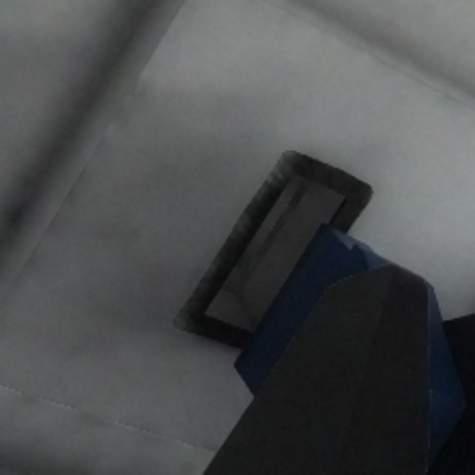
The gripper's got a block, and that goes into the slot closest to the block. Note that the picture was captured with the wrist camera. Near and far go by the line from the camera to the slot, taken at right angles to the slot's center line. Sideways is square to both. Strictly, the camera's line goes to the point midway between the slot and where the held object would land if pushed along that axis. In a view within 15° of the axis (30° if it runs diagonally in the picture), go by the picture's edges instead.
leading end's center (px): (301, 304)
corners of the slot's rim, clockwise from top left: (294, 172), (350, 197), (258, 338), (201, 317)
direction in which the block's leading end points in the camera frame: [-0.39, -0.27, 0.88]
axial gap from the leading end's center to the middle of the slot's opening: 4.1 mm
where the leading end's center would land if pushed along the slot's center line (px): (290, 284)
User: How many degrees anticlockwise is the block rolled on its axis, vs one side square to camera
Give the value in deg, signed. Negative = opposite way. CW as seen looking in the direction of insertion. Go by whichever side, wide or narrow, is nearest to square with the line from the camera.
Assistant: 22
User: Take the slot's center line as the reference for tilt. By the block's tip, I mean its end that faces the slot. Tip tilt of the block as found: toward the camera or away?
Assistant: As found, the tip is tilted 4° away from the camera.
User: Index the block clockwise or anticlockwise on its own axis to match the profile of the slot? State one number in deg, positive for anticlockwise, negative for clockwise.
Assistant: 3
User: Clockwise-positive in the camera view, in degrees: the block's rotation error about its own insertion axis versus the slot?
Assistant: 3°
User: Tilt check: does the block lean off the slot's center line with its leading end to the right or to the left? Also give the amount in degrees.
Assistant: 6 degrees left
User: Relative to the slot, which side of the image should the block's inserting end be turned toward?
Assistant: Right
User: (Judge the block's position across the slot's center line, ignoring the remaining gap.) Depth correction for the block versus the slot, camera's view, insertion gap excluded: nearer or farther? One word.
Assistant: nearer
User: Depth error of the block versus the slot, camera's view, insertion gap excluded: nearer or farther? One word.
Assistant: farther
